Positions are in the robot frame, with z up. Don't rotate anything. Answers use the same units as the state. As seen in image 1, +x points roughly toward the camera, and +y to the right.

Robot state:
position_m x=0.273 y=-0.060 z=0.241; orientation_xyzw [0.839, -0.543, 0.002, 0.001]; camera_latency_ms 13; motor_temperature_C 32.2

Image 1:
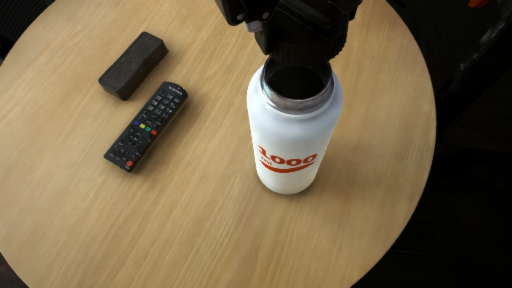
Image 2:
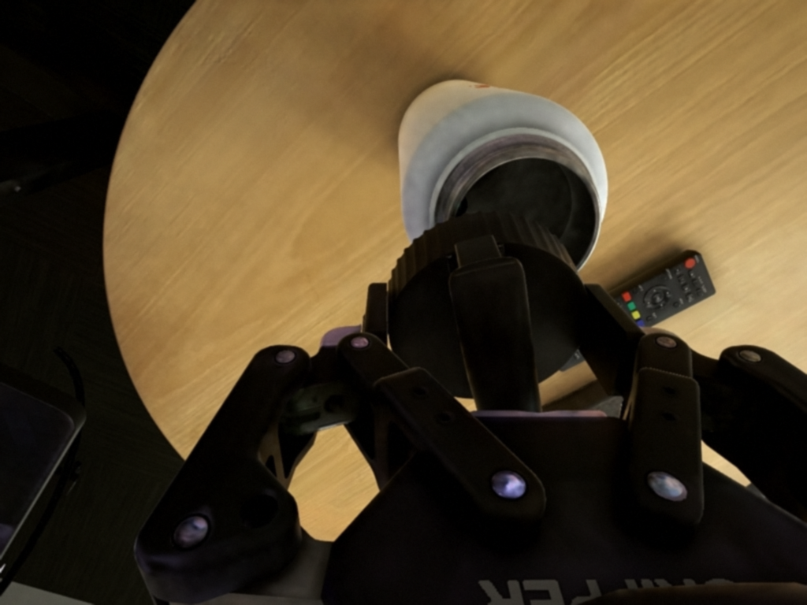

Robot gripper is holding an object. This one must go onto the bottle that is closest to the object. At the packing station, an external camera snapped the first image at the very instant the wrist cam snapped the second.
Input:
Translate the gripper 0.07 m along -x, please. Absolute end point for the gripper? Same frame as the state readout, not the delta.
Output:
x=0.203 y=-0.060 z=0.241

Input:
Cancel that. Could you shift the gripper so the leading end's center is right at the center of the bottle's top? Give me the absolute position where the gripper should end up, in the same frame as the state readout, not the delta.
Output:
x=0.299 y=-0.067 z=0.231

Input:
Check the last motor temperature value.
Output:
32.2 C
